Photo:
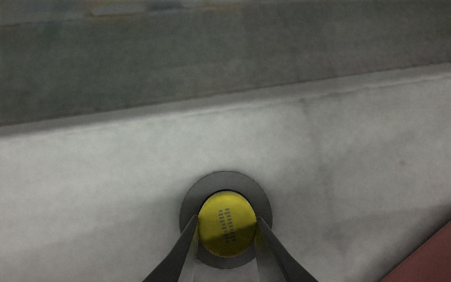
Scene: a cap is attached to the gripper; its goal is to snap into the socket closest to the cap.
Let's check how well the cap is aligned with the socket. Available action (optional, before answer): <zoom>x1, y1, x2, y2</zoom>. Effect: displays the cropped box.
<zoom>160, 170, 270, 280</zoom>
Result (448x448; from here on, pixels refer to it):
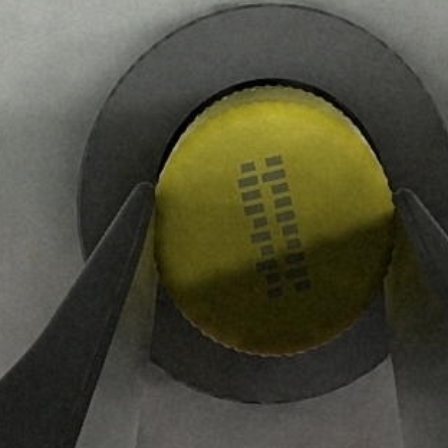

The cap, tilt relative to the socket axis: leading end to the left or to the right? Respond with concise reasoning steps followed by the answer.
Leading end at (272, 195)
10 mm back along its center line: (272, 211)
If it were straight, that would be at (278, 210)
The difference has a component of 6.2 px to the left
At about 7.36 px/mm, that's 6.2 / 7.36 = 0.8 mm
Its tail end leans asin(0.8 / 10) = 5° that way, so its leading end points to the right
Final answer: Right

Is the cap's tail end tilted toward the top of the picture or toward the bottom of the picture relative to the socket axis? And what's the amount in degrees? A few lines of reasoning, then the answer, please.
Leading end at (272, 195)
10 mm back along its center line: (272, 211)
If it were straight, that would be at (278, 210)
The difference has a component of 0.8 px toward the bottom of the picture
At about 7.73 px/mm, that's 0.8 / 7.73 = 0.1 mm
Its tail end leans asin(0.1 / 10) = 1° that way, so its leading end points toward the top of the picture
Final answer: Down, 1 degree

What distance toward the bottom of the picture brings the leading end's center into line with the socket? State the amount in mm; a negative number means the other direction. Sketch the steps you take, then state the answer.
Leading end at (272, 195), socket at (271, 197)
Gap along the axis ≈ 1.5 mm
Pushed straight in, it lands at (271, 193)
Its miss has a component of 4.0 px toward the top of the picture
Scale that way ≈ 7.04 px/mm
Offset = 4.0 / 7.04 = 0.6 mm
Final answer: 0.6

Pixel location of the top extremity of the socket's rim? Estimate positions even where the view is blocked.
(271, 78)

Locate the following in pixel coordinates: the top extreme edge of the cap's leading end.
(271, 84)

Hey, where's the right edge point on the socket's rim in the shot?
(387, 195)

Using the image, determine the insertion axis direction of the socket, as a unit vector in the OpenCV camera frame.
[-0.09, 0.15, 0.98]

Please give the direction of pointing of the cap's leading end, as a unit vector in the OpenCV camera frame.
[0.00, 0.14, 0.99]
